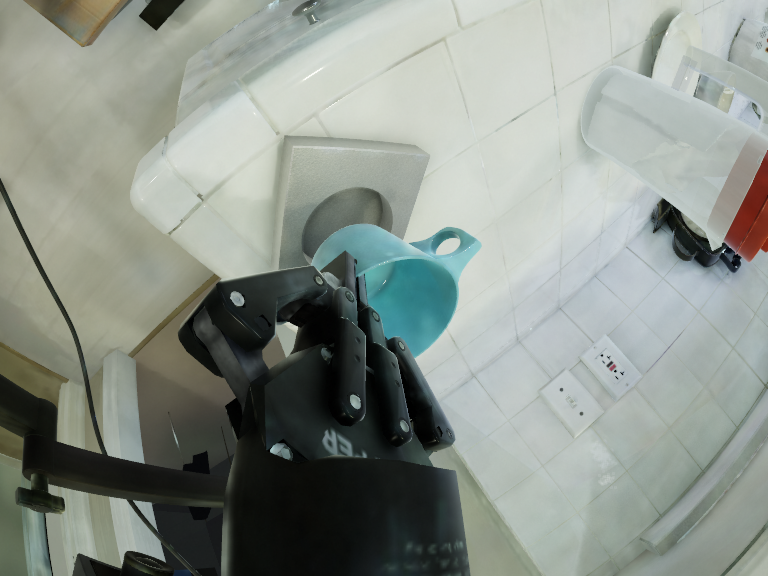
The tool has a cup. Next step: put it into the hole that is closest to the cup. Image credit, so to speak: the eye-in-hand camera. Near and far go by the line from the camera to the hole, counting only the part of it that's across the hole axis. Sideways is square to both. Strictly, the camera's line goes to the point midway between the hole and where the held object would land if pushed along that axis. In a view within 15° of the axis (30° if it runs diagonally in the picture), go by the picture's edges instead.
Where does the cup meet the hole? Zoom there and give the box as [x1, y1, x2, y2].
[180, 130, 430, 380]
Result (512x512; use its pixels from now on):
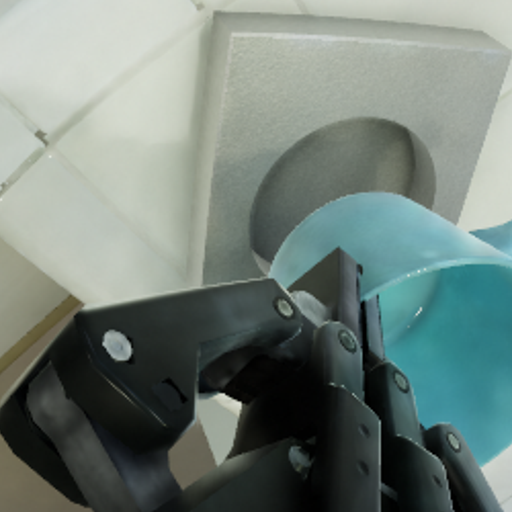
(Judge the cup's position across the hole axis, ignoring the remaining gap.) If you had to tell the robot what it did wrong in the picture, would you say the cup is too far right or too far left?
I'd say it's too far left.
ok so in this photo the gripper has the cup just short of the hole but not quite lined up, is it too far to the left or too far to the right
too far to the left
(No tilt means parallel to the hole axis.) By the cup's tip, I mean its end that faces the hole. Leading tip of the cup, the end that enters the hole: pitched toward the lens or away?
Away
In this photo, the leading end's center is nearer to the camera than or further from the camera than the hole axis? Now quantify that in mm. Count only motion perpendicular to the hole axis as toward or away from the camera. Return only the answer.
5.5 mm further
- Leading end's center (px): (356, 275)
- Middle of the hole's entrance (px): (347, 212)
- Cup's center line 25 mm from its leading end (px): (383, 316)
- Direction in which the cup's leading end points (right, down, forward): [-0.43, -0.59, 0.69]
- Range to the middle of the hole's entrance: 27.5 cm
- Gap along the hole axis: 24.1 mm
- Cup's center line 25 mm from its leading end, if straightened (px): (386, 319)
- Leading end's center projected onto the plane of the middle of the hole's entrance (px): (330, 237)
